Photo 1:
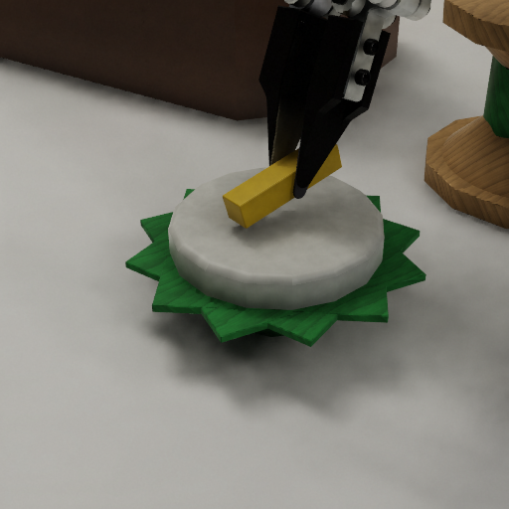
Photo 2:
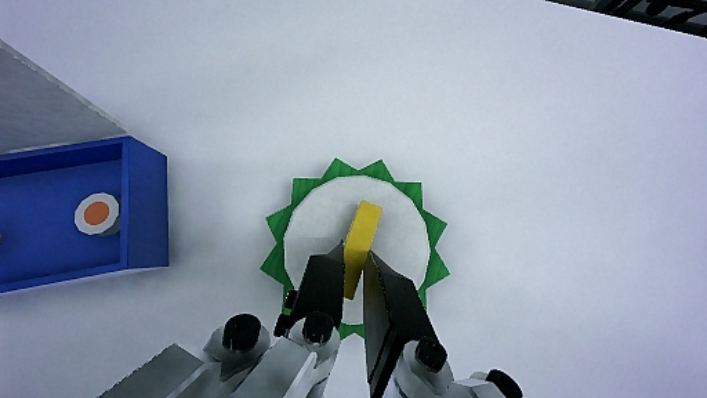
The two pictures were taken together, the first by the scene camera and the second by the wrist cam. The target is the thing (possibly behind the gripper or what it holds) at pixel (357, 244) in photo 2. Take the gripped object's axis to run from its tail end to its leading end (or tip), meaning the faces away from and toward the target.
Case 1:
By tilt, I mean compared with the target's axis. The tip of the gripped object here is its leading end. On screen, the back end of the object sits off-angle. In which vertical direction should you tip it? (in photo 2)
Down

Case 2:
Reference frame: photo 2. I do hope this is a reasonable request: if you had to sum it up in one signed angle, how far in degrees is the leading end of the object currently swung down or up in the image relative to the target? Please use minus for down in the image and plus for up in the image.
-11°

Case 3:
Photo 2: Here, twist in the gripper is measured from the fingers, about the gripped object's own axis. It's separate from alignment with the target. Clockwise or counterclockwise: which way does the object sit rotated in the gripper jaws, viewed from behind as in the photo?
Clockwise

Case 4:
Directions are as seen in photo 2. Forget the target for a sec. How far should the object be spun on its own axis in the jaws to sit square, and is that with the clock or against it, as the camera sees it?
8 degrees against the clock

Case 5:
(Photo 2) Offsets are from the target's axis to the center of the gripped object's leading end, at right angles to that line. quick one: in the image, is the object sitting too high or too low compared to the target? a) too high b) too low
b

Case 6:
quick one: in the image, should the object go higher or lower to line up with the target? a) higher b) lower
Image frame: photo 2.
a

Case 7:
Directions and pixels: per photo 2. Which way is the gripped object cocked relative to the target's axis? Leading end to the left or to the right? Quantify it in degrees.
9 degrees left

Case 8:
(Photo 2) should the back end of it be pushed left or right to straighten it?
left
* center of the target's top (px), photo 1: [276, 214]
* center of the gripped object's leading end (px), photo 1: [286, 192]
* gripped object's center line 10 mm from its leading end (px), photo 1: [280, 169]
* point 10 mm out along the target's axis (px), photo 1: [276, 190]
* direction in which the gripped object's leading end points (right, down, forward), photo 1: [0.23, 0.76, 0.60]
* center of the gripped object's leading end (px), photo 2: [353, 250]
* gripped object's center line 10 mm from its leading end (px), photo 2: [358, 245]
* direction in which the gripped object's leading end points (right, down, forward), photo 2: [-0.18, 0.40, 0.90]
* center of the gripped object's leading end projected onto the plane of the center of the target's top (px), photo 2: [353, 250]
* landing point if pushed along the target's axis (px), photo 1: [286, 212]
